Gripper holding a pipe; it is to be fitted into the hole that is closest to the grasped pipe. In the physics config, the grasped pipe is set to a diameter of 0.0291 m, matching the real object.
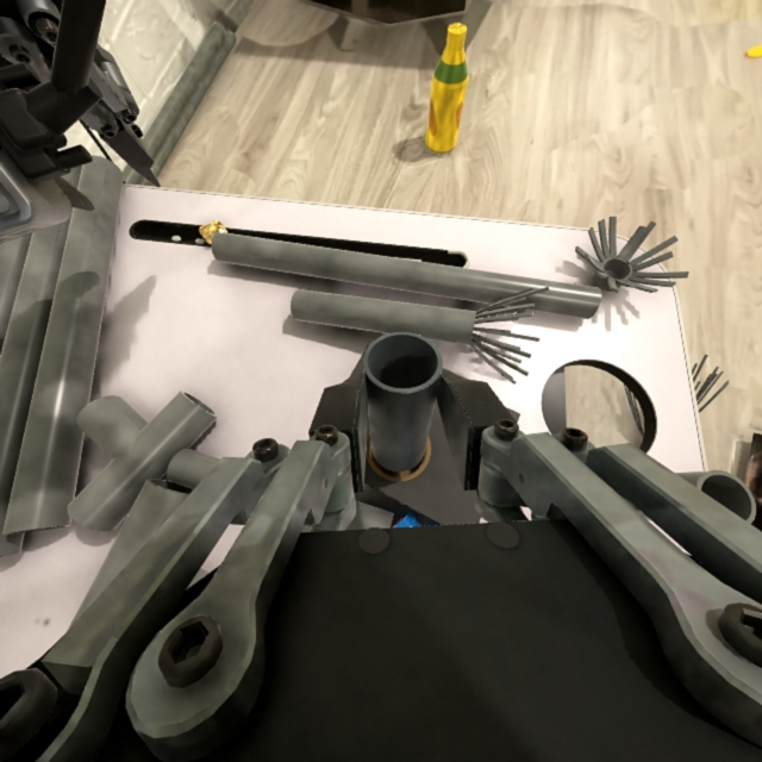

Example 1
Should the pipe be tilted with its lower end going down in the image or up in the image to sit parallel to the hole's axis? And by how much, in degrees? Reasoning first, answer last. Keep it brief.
Lower end at (398, 445)
50 mm back along its center line: (400, 395)
If it were straight, that would be at (401, 428)
The difference has a component of 34.6 px up in the image
At about 2.37 px/mm, that's 34.6 / 2.37 = 14.6 mm
Its upper end leans asin(14.6 / 50) = 17° that way, so its lower end points down in the image
So: Up, 17°
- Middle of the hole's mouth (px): (398, 447)
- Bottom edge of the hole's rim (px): (398, 477)
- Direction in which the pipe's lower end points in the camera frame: [0.02, 0.59, 0.81]
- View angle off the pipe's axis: 25°

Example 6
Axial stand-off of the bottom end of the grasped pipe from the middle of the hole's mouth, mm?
Hard to tell from nearly end-on: roughly 4 to 23 mm. A side view would help.
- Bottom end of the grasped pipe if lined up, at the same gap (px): (398, 445)
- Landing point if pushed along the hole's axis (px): (398, 447)
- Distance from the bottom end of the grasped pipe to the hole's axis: 0.3 mm
